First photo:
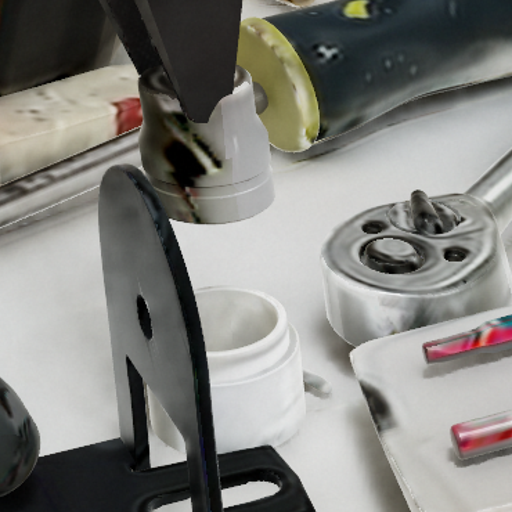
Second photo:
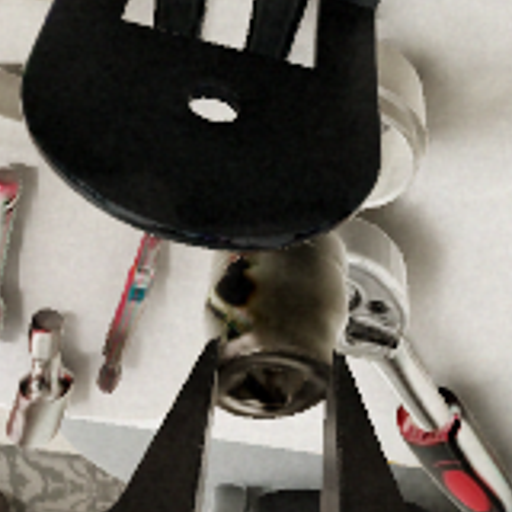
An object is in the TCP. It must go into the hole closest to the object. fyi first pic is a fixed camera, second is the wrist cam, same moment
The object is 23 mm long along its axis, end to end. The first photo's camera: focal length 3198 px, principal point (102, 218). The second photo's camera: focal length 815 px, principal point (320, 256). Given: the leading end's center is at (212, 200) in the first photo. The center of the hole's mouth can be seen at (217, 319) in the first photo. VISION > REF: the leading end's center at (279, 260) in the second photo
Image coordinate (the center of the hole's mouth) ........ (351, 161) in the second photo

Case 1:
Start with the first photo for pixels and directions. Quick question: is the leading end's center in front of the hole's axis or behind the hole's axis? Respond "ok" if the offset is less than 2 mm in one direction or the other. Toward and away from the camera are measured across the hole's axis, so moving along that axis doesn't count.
In front
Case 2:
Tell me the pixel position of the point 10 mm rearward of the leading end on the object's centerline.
(207, 145)
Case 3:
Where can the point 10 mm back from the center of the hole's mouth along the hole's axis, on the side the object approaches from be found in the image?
(214, 268)
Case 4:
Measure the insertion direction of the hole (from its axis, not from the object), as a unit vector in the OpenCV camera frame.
[0.07, 0.88, 0.46]
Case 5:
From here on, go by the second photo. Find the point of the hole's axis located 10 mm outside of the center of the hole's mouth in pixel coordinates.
(350, 201)
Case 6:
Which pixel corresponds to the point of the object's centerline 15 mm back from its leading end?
(272, 344)
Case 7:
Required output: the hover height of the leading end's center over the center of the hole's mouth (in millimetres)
29 mm
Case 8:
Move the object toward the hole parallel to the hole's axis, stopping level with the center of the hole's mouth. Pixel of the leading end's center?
(291, 131)
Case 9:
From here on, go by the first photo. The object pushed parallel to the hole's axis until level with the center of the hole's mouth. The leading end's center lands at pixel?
(222, 355)
